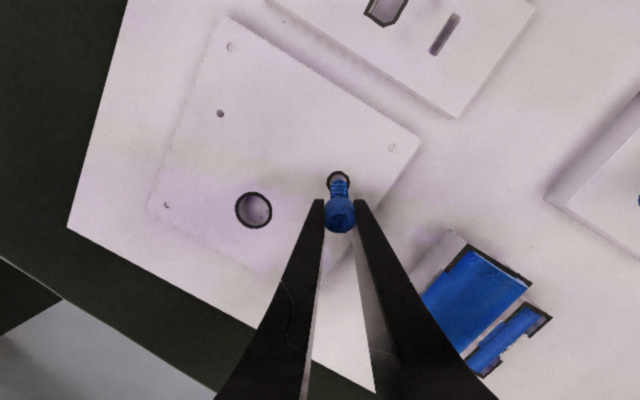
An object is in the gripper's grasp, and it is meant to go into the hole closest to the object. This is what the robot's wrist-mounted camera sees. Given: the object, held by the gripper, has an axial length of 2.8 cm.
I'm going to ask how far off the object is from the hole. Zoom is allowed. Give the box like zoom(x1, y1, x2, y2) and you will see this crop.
zoom(280, 150, 380, 250)
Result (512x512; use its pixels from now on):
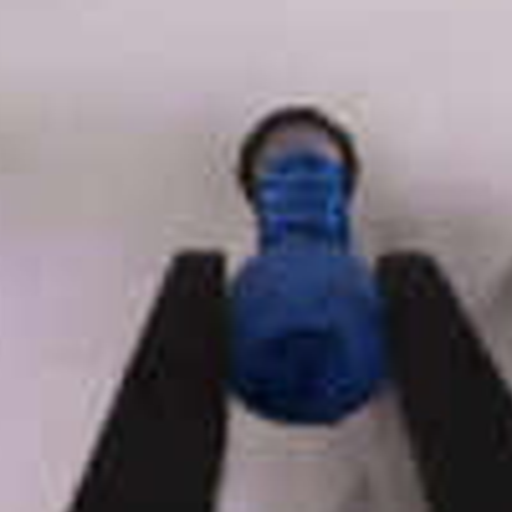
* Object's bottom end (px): (301,185)
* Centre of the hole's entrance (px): (297,169)
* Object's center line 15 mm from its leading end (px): (303,271)
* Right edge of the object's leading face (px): (345,186)
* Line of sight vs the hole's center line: 11°
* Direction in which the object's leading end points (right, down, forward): [0.06, -0.53, 0.85]
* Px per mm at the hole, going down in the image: 9.7

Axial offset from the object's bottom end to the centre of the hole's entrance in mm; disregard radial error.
Can't tell exactly from nearly end-on: about 0 to 13 mm. A look from the side would help.
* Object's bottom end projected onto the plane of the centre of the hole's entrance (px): (301,170)
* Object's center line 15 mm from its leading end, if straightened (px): (302,222)

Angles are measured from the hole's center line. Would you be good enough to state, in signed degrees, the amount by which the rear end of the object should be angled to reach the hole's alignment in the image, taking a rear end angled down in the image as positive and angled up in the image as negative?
-17°
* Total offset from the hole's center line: 0 mm
